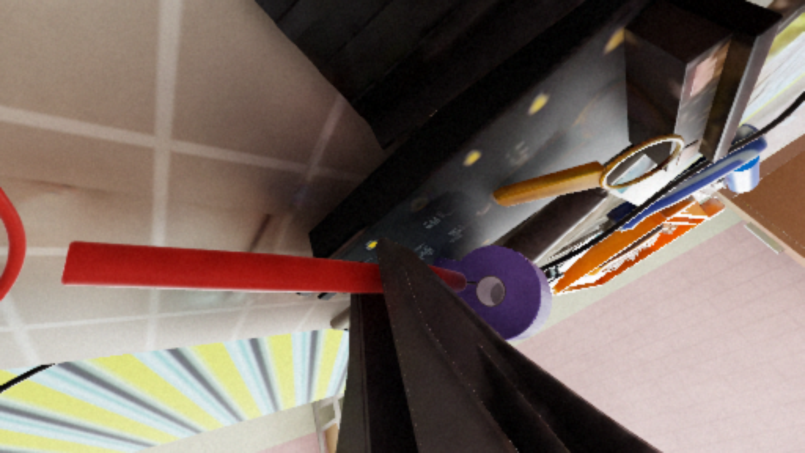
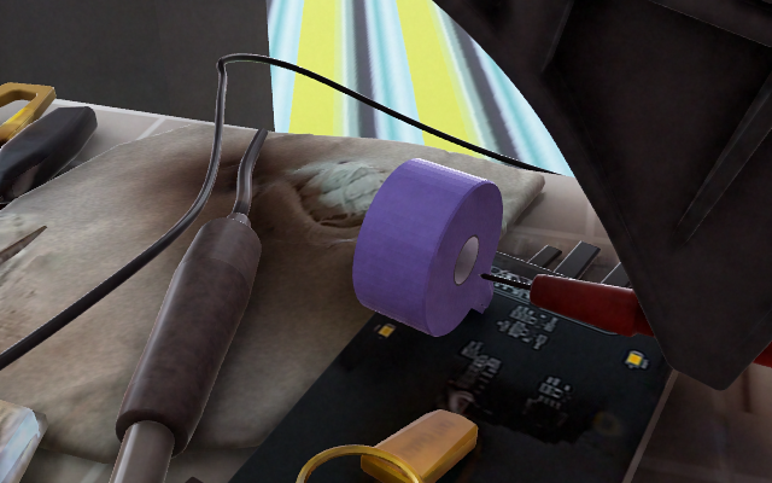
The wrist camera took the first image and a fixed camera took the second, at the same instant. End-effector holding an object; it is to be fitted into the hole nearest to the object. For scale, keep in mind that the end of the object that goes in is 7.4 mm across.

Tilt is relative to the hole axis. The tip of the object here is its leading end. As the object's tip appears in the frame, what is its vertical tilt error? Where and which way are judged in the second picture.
Tip tilted down
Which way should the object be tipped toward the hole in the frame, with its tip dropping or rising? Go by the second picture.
rising
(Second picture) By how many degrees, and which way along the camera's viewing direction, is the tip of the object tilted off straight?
4° toward the camera
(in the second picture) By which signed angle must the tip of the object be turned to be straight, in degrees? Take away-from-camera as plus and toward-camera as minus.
+4°
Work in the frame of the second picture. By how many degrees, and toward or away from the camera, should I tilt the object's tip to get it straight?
4 degrees, away from the camera.
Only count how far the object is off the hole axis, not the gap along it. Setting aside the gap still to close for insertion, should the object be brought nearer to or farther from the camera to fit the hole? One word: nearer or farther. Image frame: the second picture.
nearer
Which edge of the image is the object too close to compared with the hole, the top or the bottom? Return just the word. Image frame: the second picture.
bottom
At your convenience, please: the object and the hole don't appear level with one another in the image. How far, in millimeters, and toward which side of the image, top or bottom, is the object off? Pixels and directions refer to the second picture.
Toward the bottom, 2.1 mm
